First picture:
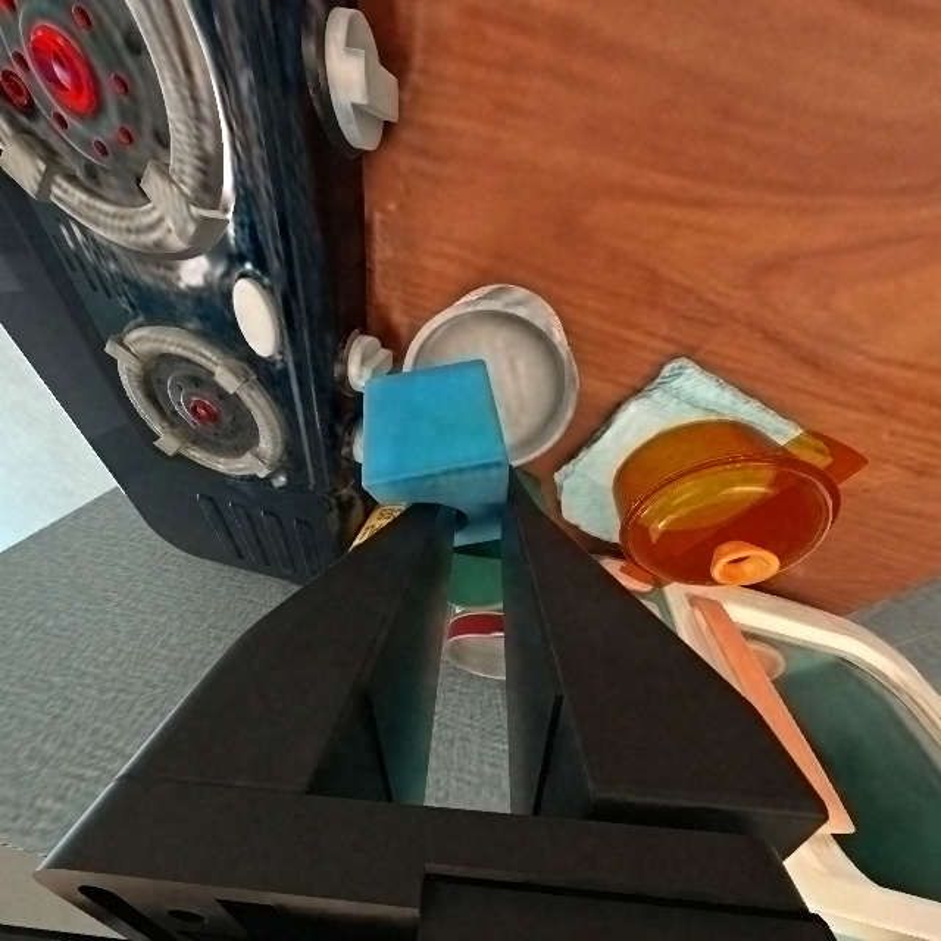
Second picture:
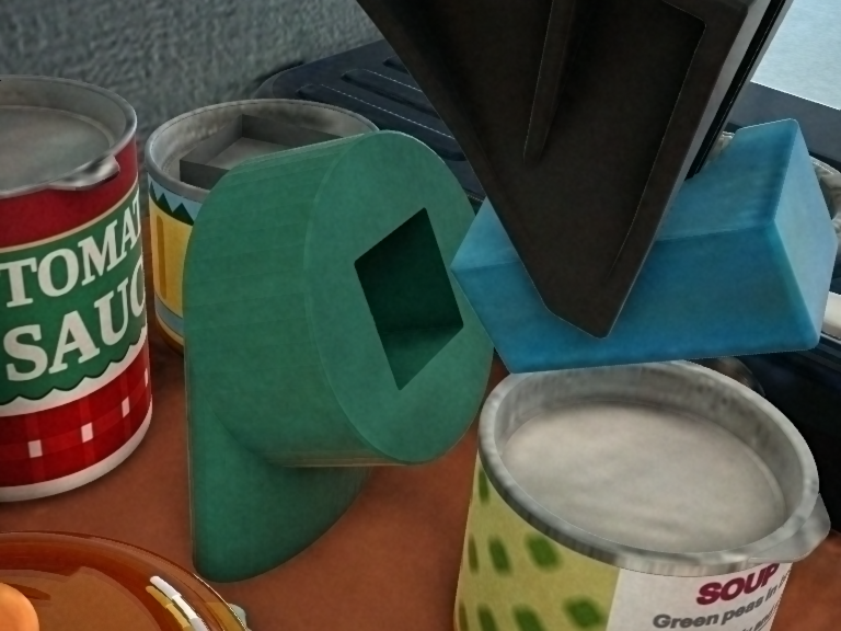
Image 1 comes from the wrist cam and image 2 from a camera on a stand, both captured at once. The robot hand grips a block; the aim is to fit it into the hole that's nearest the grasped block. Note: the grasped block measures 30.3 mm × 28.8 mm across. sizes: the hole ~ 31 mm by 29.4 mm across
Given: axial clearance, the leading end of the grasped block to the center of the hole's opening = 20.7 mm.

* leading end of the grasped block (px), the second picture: [501, 274]
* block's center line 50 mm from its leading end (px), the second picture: [739, 241]

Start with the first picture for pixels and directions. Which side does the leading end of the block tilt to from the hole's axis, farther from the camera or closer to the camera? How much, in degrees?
farther, 1°

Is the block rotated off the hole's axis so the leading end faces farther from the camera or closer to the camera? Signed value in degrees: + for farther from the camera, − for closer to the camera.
1
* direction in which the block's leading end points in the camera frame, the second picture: [-0.82, 0.10, 0.56]
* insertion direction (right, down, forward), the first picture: [0.10, 0.47, 0.88]
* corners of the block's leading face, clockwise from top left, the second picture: [495, 174], [549, 278], [507, 376], [445, 270]
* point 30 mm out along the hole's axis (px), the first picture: [467, 498]

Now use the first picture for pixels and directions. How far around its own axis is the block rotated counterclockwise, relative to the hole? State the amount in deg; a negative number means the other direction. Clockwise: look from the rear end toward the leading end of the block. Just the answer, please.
17

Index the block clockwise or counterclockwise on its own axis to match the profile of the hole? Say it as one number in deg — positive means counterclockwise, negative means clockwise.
-17
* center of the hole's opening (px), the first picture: [474, 523]
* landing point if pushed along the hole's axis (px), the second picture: [417, 284]
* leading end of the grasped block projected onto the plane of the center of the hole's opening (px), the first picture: [467, 525]
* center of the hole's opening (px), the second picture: [412, 296]
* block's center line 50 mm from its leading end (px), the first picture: [438, 444]

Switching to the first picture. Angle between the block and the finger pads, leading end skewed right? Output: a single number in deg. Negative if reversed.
3

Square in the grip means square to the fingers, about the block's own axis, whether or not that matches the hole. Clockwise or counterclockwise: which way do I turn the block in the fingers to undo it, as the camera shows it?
clockwise
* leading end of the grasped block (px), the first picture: [461, 509]
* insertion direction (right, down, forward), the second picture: [-0.83, 0.09, 0.55]

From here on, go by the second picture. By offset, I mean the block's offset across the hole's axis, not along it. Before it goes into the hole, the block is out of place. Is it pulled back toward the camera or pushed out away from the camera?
Pushed out

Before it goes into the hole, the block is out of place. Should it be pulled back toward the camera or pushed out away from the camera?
Pulled back
